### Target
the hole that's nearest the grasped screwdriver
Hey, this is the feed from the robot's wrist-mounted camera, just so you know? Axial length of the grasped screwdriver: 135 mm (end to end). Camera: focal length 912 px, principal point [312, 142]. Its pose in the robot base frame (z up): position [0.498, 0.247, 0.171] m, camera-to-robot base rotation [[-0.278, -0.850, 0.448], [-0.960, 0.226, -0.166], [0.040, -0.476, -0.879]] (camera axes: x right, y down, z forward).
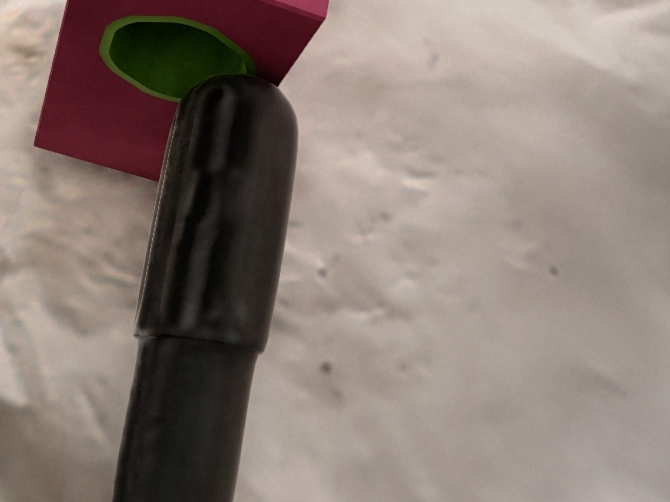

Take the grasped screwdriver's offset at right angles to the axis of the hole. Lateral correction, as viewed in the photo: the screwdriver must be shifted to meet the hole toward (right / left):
Left
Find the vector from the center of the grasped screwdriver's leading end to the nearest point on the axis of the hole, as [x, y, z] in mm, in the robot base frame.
[4.5, 10.0, 1.0]
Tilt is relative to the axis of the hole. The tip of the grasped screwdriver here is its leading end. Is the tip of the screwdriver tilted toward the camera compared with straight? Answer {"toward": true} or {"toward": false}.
{"toward": true}
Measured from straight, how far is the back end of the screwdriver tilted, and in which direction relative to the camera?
9°, away from the camera
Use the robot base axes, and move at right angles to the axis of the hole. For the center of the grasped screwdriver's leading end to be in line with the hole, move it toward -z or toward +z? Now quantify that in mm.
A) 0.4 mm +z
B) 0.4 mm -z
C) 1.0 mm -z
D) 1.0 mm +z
D
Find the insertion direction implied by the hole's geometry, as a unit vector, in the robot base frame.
[0.91, -0.41, 0.00]
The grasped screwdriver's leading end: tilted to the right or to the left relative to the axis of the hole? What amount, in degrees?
Left, 3°
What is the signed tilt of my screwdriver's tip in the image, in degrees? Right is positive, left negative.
-3°
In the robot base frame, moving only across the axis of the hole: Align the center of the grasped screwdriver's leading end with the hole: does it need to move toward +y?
Yes
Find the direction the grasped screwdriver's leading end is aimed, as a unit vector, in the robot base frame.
[0.91, -0.38, 0.16]
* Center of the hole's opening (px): [177, 62]
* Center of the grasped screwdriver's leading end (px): [243, 82]
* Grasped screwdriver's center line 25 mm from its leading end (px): [219, 233]
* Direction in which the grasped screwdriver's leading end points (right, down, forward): [0.12, -0.94, 0.33]
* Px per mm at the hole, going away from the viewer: 3.3
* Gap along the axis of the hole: 1.4 mm
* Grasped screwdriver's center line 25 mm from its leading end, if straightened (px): [213, 223]
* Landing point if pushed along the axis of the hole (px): [244, 75]
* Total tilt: 10°
